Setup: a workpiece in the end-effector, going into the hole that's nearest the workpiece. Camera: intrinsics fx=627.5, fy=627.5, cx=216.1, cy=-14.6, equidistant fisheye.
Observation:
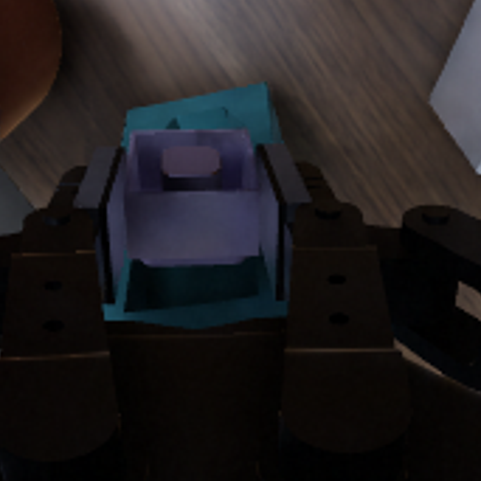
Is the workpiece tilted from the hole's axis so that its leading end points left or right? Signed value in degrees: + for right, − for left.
-17
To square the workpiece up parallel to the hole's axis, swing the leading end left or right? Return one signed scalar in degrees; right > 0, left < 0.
17
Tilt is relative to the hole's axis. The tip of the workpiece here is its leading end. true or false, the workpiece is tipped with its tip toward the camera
true
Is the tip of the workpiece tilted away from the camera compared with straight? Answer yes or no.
no
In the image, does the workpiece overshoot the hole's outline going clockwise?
No.
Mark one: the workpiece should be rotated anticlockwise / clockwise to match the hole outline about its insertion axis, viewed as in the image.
clockwise
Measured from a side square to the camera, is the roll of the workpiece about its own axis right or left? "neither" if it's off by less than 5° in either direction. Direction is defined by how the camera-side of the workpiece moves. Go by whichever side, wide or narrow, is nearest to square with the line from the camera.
neither
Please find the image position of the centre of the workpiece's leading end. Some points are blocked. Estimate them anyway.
x=192, y=234
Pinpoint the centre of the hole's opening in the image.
x=191, y=254
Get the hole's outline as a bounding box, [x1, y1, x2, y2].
[123, 198, 258, 312]
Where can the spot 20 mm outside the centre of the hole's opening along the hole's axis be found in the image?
x=170, y=205
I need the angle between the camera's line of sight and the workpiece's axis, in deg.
53°
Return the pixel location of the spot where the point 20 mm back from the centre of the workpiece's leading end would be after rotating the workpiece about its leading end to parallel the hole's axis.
x=170, y=182
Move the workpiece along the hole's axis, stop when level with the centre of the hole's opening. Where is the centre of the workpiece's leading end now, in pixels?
x=200, y=251
